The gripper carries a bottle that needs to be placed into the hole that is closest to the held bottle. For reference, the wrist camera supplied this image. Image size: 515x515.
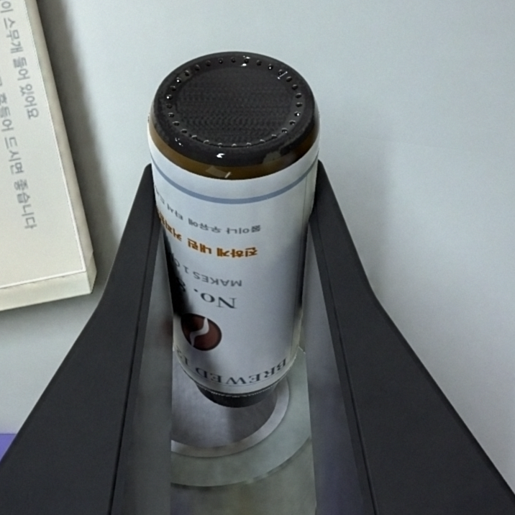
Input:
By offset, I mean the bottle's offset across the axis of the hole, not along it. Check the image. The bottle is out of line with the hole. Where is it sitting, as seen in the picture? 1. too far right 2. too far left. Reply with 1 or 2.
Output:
1
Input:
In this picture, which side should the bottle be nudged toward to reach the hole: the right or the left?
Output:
It should be nudged toward the left.
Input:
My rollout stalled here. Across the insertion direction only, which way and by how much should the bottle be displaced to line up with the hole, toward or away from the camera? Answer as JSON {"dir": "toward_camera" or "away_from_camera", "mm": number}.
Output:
{"dir": "away_from_camera", "mm": 5.6}
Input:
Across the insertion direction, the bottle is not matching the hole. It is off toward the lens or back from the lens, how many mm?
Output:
Toward the lens, 5.6 mm.
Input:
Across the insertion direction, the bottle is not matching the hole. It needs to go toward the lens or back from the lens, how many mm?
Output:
Back from the lens, 5.6 mm.
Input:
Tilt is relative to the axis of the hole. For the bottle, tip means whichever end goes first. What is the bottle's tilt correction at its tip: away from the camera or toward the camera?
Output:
The tip needs 13° toward the camera.
